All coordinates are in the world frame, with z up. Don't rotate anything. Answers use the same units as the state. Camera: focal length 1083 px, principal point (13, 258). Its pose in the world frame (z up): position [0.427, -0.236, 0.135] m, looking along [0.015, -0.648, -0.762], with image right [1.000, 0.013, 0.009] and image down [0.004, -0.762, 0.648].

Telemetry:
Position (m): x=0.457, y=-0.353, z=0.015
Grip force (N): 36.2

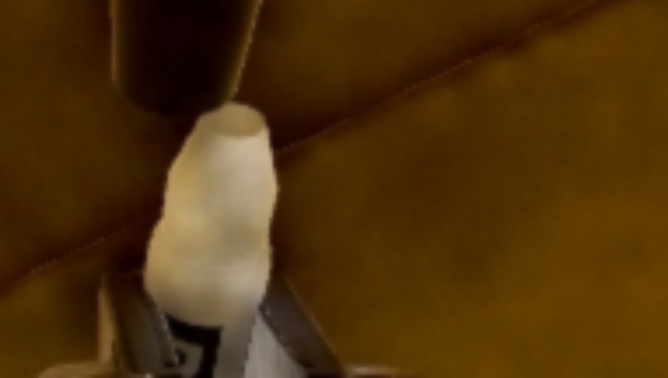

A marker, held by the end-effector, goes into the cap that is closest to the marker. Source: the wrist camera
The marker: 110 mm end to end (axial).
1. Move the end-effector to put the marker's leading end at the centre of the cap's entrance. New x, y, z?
x=0.449, y=-0.348, z=0.015
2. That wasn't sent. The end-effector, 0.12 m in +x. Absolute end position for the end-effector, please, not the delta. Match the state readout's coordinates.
x=0.577, y=-0.353, z=0.015
